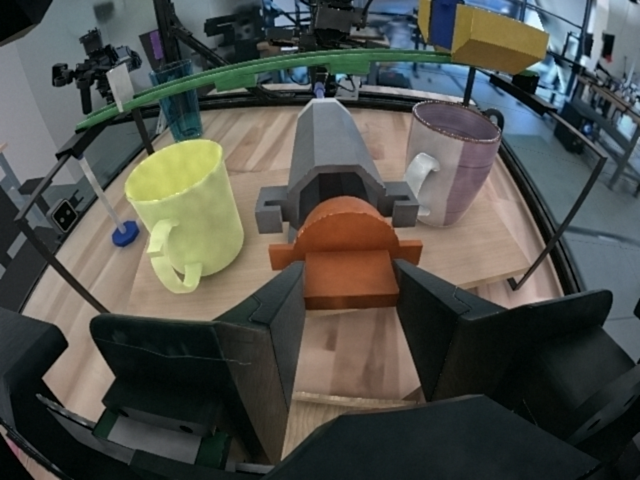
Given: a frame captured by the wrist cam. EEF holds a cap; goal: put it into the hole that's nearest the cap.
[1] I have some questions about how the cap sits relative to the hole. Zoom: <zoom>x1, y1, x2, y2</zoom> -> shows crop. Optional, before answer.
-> <zoom>220, 130, 430, 340</zoom>
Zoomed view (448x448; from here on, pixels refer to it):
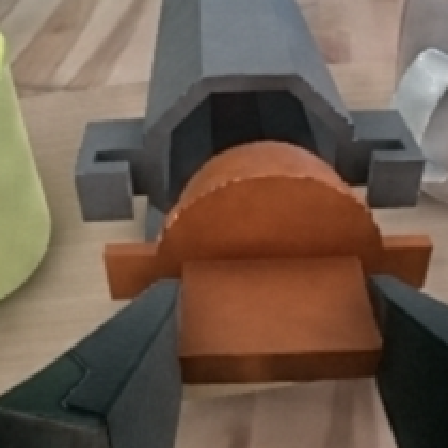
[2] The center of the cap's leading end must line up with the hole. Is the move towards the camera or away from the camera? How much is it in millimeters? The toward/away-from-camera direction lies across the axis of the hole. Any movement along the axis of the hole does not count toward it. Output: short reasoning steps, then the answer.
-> Leading end at (263, 210), hole at (249, 167)
Gap along the axis ≈ 9.5 mm
Pushed straight in, it lands at (259, 186)
Its miss has a component of 19.8 px away from the camera
Scale that way ≈ 3.48 px/mm
Offset = 19.8 / 3.48 = 5.7 mm
Answer: 5.7 mm towards
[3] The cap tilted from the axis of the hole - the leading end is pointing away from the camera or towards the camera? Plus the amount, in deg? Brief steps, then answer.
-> Leading end at (263, 210)
30 mm back along its center line: (274, 302)
If it were straight, that would be at (277, 309)
The difference has a component of 6.5 px towards the camera
At about 3.6 px/mm, that's 6.5 / 3.6 = 1.8 mm
Its back end leans asin(1.8 / 30) = 3° that way, so its leading end points away from the camera
Answer: 3° away
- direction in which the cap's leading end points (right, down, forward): [0.00, -0.60, 0.80]
